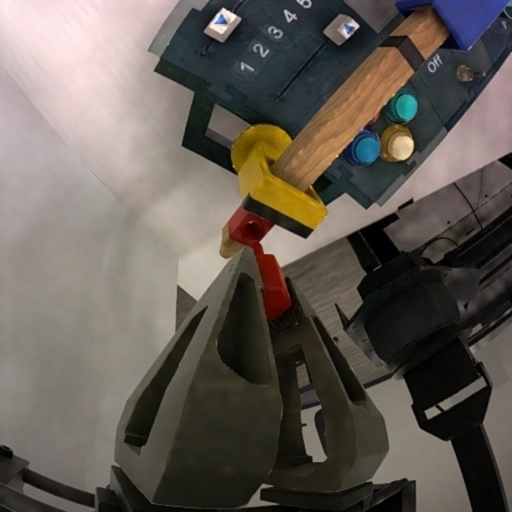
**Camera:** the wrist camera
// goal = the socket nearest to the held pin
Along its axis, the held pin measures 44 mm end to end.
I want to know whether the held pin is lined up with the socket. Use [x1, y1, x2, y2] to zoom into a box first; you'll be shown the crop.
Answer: [200, 200, 300, 300]
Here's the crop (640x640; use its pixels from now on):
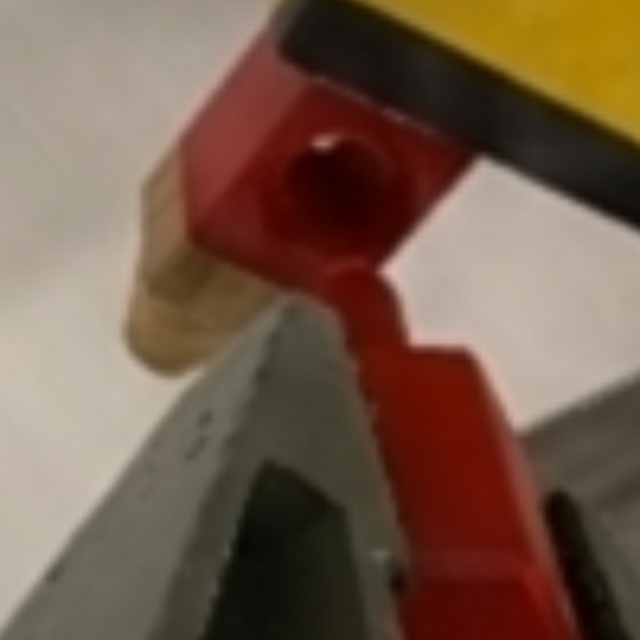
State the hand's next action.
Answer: Tilt the held pin's tail end 8° farther from the camera, pivoting on its leading end. Shift the held pin 3 mm closer to the camera. Then push it straight in.
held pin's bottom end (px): (348, 274)
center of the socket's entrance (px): (337, 197)
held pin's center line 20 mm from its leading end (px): (377, 426)
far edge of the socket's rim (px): (347, 253)
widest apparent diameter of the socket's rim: 144 px
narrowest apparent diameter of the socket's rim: 115 px
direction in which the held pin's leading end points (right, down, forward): [-0.10, -0.55, 0.83]
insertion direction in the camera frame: [-0.12, -0.67, 0.74]
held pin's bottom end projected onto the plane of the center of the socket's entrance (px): (339, 225)
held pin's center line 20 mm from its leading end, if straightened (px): (381, 457)
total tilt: 8°
